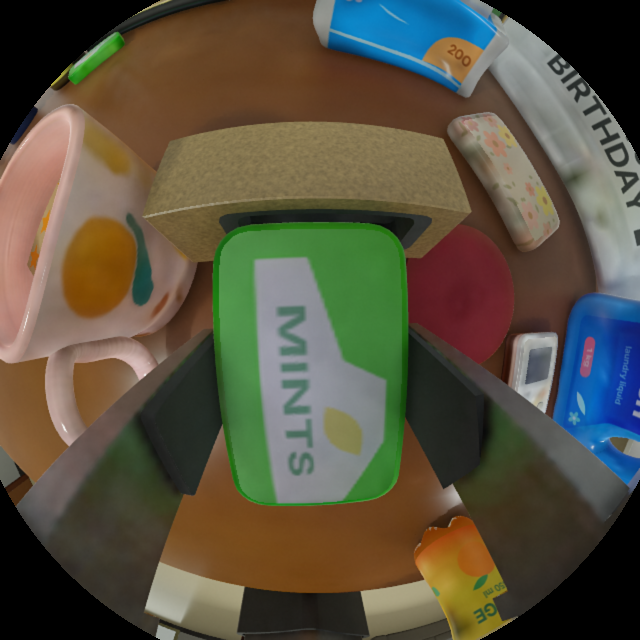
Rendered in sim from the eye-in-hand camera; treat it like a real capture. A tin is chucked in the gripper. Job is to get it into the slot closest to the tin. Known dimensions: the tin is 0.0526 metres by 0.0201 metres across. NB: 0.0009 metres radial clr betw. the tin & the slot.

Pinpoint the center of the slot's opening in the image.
(326, 231)

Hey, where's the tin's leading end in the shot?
(309, 230)

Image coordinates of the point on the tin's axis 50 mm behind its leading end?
(313, 399)

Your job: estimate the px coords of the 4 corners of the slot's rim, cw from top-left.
(235, 217), (418, 218), (395, 247), (250, 248)

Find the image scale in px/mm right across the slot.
3.1

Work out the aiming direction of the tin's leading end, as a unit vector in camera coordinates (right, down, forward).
[-0.02, -1.00, -0.02]

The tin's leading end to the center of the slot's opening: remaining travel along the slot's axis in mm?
3.0 mm

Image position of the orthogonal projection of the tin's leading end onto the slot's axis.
(327, 239)

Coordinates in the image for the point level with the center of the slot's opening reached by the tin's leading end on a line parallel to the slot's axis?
(308, 222)

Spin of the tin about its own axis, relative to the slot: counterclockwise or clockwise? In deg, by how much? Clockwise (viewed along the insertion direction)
0 degrees

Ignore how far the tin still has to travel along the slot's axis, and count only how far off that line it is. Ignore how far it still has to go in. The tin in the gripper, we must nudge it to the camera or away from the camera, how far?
Away from the camera, 6.4 mm.

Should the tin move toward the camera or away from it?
away

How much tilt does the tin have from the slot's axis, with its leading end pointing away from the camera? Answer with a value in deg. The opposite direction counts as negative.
-10

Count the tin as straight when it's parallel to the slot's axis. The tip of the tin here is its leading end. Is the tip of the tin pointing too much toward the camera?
Yes

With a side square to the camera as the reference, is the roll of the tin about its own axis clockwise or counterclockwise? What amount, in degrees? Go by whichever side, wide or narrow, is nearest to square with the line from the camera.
clockwise, 1 degree
